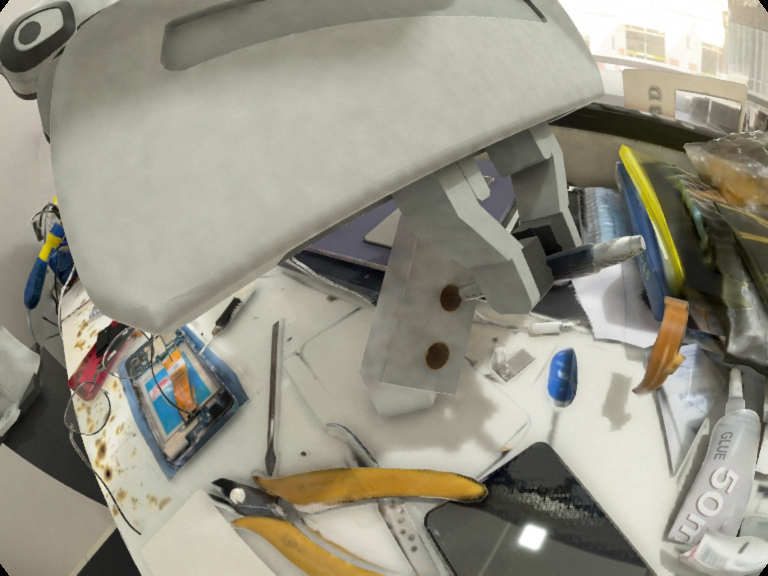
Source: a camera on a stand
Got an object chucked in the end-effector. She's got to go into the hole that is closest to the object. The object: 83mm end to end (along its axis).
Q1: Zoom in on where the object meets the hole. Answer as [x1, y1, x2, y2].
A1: [410, 250, 510, 350]
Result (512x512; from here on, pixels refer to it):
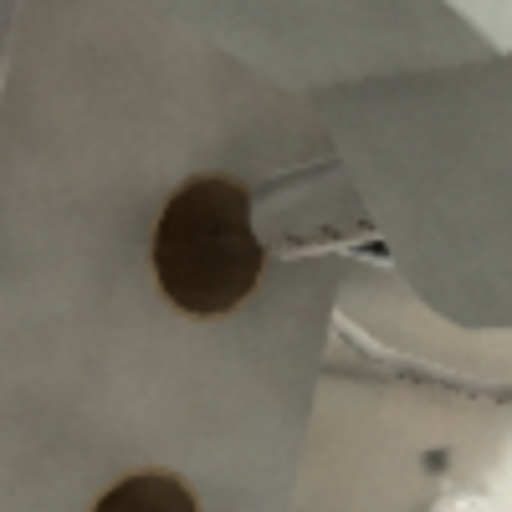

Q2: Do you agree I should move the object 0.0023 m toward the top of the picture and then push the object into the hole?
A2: No. That move goes the wrong way. Swing the object's tail end 7 degrees toward the bottom of the picture and 4 degrees away from the viewer, pivoting on its leading end. Move the object 0.0023 m toward the bottom of the picture. Then guide it straight in.

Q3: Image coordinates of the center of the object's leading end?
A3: (278, 217)

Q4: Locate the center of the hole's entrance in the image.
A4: (210, 247)

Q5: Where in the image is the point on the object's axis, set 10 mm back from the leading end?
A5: (349, 199)

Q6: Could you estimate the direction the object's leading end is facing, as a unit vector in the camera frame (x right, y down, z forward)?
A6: [-0.36, 0.16, 0.92]

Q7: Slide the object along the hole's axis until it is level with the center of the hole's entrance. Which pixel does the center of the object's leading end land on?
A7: (213, 221)

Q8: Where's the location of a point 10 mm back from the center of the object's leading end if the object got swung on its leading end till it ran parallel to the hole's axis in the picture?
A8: (357, 213)
